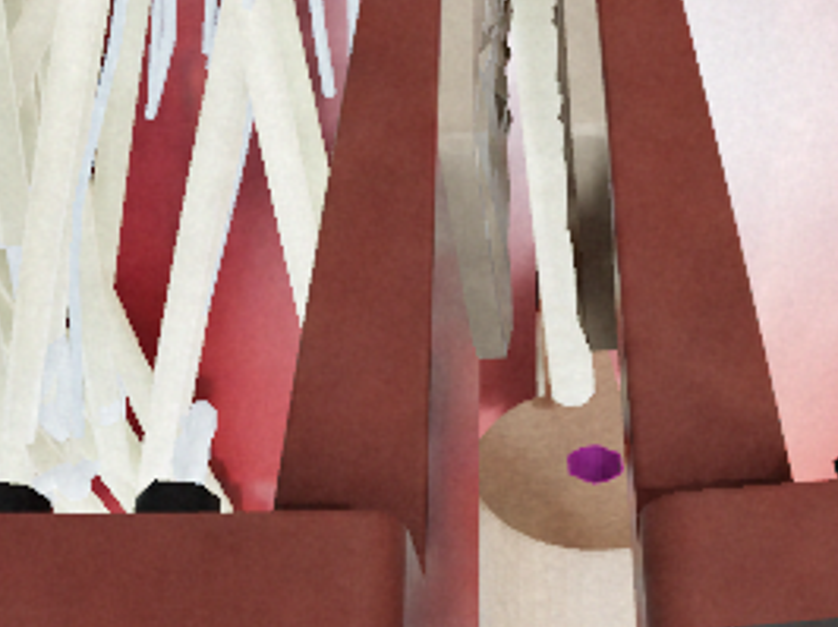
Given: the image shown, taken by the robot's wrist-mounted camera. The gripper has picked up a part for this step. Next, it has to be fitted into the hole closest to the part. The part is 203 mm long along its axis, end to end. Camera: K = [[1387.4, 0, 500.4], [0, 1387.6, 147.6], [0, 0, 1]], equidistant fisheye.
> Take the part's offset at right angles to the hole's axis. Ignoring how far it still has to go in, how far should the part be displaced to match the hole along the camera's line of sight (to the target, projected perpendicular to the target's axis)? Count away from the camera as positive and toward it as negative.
-3 mm
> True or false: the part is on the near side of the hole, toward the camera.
False
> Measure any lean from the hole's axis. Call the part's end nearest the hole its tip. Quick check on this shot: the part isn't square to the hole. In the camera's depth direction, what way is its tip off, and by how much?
Away from the camera, 15°
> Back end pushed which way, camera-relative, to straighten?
Away from the camera.
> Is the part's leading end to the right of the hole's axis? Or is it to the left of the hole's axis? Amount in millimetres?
3 mm left
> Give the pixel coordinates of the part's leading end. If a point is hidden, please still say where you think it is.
[572, 389]
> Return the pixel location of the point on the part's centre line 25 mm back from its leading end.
[559, 242]
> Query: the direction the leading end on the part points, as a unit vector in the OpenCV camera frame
[0.09, 0.73, 0.68]
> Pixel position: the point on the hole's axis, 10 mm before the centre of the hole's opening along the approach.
[596, 398]
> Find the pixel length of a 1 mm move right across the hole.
8.5
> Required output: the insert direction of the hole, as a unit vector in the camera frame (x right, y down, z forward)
[0.02, 0.88, 0.48]
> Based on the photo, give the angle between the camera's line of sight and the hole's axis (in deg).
48
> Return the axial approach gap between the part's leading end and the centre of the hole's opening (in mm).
9
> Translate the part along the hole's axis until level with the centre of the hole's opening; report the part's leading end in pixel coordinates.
[572, 445]
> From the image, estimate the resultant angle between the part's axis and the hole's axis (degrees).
15
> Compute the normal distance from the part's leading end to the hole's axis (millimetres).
4
